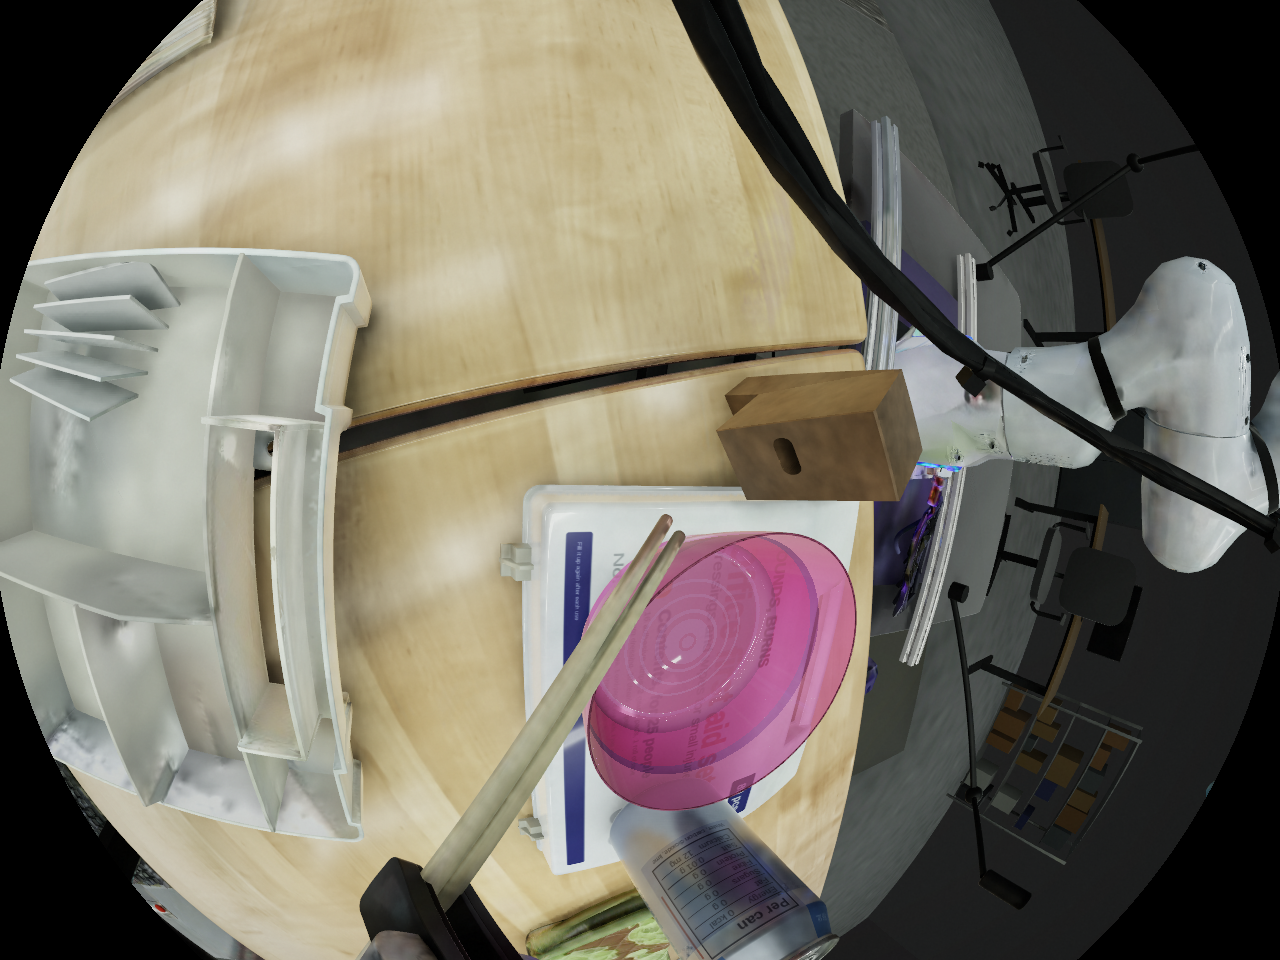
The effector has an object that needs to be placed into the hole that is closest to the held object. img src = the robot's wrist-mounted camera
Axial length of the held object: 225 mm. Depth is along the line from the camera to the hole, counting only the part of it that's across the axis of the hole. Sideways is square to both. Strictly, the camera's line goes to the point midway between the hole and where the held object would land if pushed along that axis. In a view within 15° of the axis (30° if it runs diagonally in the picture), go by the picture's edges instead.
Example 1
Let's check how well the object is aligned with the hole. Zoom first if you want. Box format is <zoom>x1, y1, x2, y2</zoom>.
<zoom>510, 300, 880, 670</zoom>
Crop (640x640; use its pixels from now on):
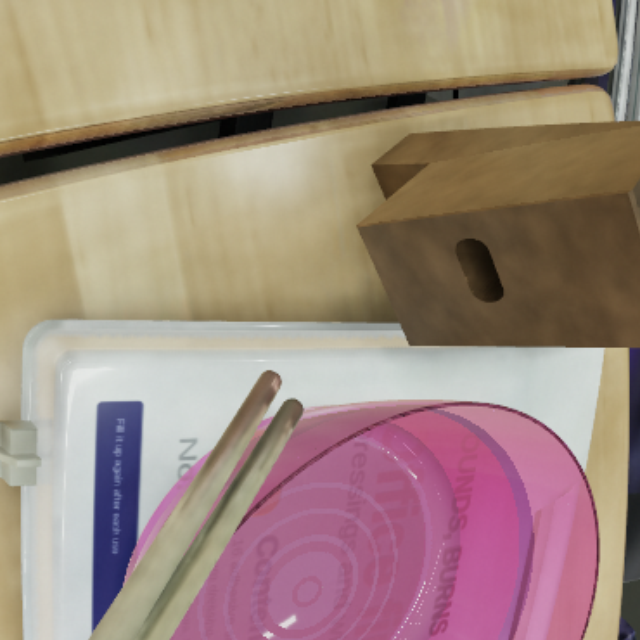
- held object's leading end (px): (285, 389)
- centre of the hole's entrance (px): (479, 271)
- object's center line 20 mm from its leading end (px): (226, 485)
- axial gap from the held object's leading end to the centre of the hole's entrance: 52.3 mm
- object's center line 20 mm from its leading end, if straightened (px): (202, 466)
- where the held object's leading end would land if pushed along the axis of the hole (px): (445, 235)
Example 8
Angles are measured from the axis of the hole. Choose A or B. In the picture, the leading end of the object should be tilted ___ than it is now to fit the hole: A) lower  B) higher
A
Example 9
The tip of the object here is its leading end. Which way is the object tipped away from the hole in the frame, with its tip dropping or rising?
rising
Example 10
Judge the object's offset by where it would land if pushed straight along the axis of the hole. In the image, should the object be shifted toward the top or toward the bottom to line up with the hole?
Toward the bottom
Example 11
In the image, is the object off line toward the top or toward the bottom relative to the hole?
Toward the top
